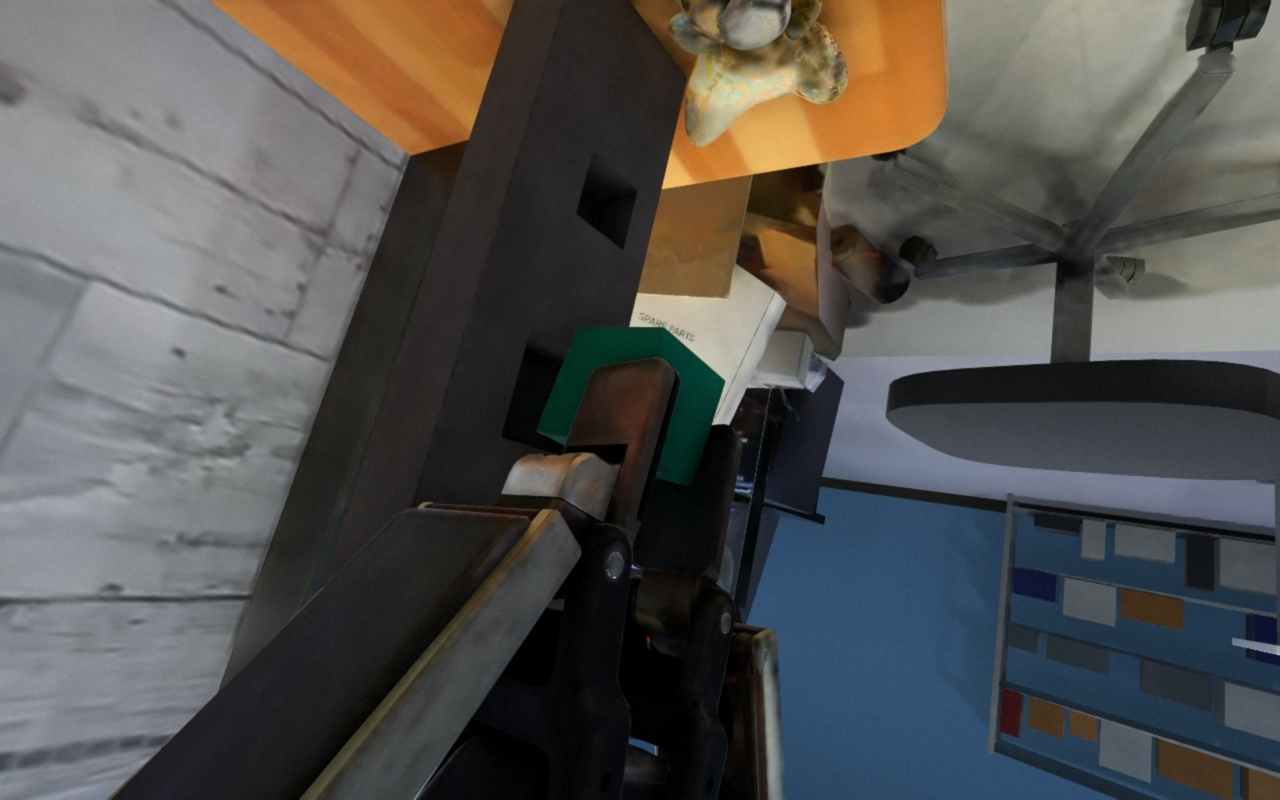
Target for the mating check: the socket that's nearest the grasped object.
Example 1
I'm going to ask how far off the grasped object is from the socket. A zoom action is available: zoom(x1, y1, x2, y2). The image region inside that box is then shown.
zoom(460, 240, 730, 510)
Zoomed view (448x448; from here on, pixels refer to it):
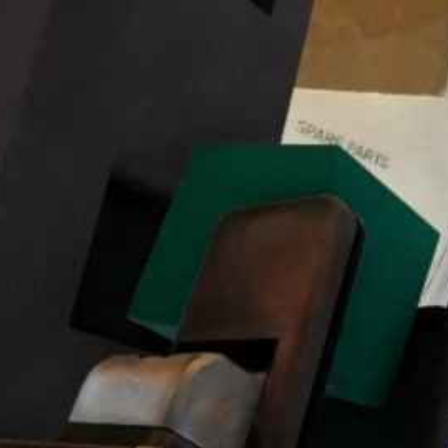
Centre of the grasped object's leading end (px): [222, 264]
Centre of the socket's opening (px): [162, 262]
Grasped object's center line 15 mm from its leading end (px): [289, 274]
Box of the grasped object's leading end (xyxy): [123, 141, 303, 376]
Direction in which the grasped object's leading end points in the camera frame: [-0.74, -0.10, 0.66]
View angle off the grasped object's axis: 43.6°
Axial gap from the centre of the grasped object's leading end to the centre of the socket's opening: 15 mm
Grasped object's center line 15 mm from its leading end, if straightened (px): [291, 267]
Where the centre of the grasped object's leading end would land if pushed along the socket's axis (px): [162, 262]
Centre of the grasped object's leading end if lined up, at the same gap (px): [222, 265]
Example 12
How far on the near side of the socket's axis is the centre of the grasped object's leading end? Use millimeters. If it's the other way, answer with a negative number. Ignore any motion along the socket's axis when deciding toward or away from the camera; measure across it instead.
0
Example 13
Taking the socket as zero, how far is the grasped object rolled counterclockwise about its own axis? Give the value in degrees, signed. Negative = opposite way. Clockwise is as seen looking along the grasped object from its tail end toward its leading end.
-5.7
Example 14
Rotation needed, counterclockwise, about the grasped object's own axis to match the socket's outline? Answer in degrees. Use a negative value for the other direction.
5.7
